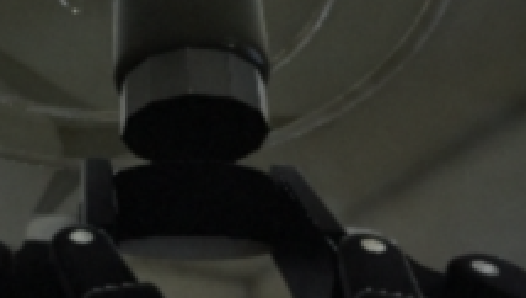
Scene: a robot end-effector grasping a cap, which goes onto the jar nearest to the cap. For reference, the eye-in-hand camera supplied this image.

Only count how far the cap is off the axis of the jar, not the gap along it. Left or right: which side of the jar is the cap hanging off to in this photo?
left
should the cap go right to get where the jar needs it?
yes
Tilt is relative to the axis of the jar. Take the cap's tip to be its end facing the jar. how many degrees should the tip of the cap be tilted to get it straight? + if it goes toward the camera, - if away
-12°
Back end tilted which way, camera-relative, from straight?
Away from the camera.
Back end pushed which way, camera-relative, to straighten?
Toward the camera.
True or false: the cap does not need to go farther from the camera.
True
